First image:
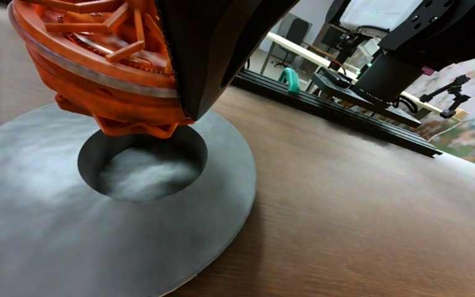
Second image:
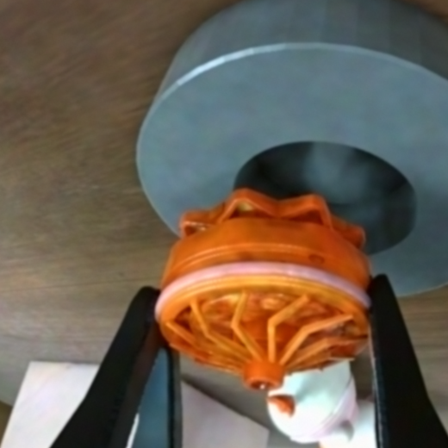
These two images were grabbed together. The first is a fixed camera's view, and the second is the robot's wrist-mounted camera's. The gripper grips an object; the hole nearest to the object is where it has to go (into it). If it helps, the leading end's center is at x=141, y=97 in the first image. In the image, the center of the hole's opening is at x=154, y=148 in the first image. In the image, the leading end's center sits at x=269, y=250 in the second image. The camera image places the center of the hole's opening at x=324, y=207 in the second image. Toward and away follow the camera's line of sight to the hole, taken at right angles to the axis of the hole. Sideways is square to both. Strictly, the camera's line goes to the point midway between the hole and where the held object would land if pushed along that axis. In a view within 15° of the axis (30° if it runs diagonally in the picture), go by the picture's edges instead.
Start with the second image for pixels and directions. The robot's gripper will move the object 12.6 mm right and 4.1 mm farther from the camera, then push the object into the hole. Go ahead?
No. Tilt the object's rear end 8° left and 3° farther from the camera, pivoting on its leading end. Then make that move, and push it straight in.
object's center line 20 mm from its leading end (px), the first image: x=142, y=50
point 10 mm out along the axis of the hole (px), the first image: x=152, y=133
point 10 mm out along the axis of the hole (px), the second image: x=320, y=236
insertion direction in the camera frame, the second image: [0.21, -0.86, 0.46]
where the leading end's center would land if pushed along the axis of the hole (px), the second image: x=281, y=190
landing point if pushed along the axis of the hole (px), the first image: x=146, y=131
